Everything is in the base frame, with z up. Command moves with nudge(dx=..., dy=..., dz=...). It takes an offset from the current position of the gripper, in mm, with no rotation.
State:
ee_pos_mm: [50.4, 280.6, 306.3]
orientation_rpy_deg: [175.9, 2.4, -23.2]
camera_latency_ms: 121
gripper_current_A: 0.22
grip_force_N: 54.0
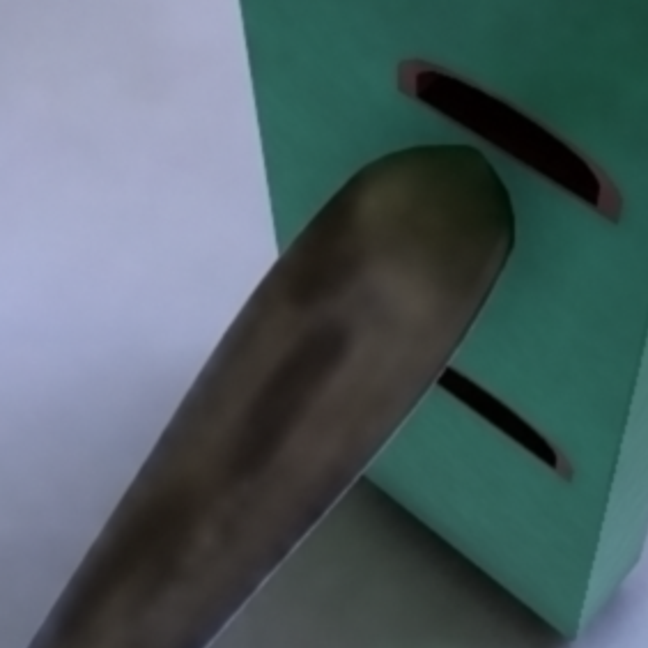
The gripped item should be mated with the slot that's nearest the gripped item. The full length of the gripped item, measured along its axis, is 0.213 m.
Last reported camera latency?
121 ms
